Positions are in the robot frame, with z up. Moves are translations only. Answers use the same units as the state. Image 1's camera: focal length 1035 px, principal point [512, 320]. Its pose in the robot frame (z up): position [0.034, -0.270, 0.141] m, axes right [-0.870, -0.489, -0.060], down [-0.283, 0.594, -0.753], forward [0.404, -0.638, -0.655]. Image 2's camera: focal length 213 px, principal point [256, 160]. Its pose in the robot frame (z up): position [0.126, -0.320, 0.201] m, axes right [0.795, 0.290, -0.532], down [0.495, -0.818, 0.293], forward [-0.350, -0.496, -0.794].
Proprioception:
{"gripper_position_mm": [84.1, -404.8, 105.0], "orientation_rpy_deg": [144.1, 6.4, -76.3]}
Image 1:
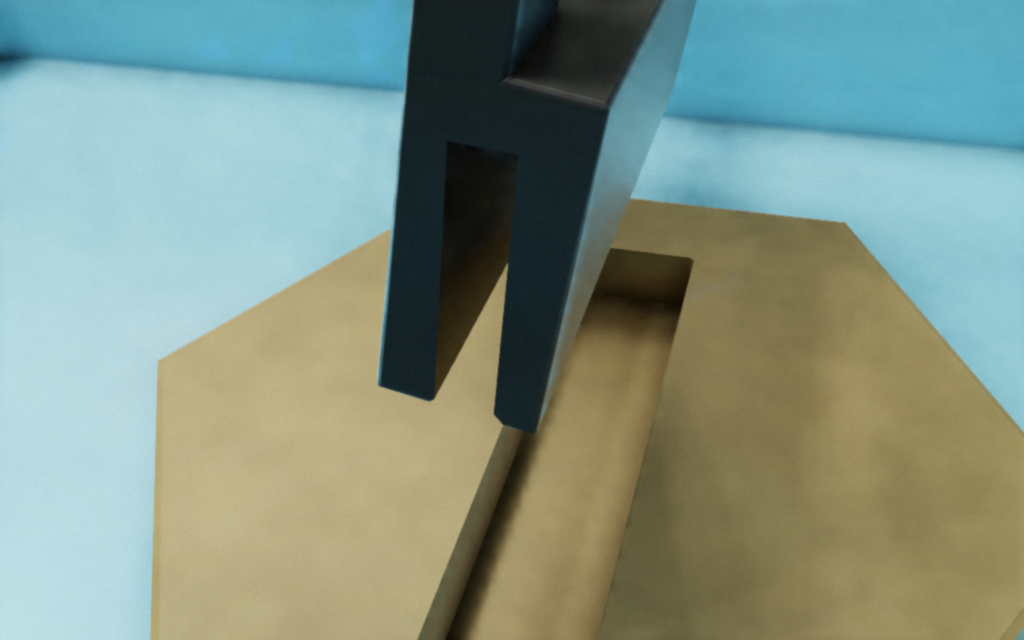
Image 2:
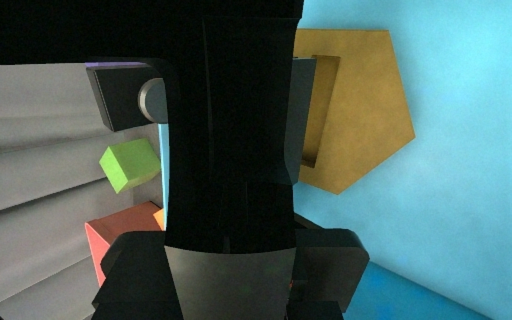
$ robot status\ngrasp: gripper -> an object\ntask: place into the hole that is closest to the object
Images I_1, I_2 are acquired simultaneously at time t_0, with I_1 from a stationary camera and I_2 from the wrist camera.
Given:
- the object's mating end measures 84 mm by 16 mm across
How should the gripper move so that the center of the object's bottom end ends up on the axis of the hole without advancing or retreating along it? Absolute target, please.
[82.2, -403.6, 105.0]
